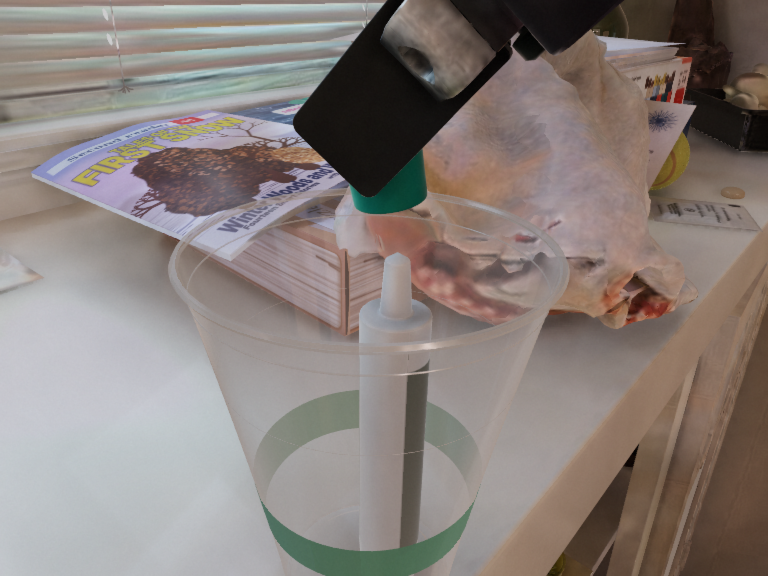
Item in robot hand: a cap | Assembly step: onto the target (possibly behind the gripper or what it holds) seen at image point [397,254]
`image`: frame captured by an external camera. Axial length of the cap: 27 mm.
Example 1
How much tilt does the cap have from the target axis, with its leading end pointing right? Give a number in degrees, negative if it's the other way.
11
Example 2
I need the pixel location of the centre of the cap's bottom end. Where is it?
[391, 201]
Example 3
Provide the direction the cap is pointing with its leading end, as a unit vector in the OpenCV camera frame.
[0.17, 0.89, 0.42]
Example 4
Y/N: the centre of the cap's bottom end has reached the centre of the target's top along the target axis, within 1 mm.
No
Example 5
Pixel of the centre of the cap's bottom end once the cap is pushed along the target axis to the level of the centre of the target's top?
[389, 254]
